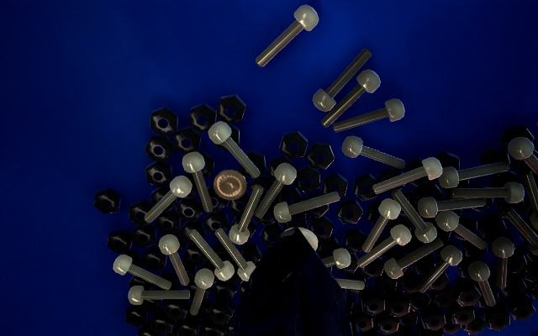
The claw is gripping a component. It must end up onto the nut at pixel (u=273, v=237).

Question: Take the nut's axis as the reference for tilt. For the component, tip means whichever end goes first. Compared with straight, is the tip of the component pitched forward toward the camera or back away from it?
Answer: The tip is pitched forward toward the camera.

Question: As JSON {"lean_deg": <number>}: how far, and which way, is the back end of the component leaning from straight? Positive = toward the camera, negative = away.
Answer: {"lean_deg": -14}

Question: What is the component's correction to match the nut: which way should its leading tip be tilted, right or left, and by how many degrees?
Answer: Left, 11 degrees

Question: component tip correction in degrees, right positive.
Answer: -11

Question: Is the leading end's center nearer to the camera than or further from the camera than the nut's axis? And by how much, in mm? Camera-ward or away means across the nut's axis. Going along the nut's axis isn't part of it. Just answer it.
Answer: nearer, 1.4 mm

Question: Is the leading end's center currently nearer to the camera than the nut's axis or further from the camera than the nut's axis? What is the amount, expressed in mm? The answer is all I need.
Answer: nearer, 1.4 mm
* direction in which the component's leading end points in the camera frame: [0.19, -0.64, 0.74]
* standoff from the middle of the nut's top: 3.6 mm
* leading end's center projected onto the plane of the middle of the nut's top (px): (299, 233)
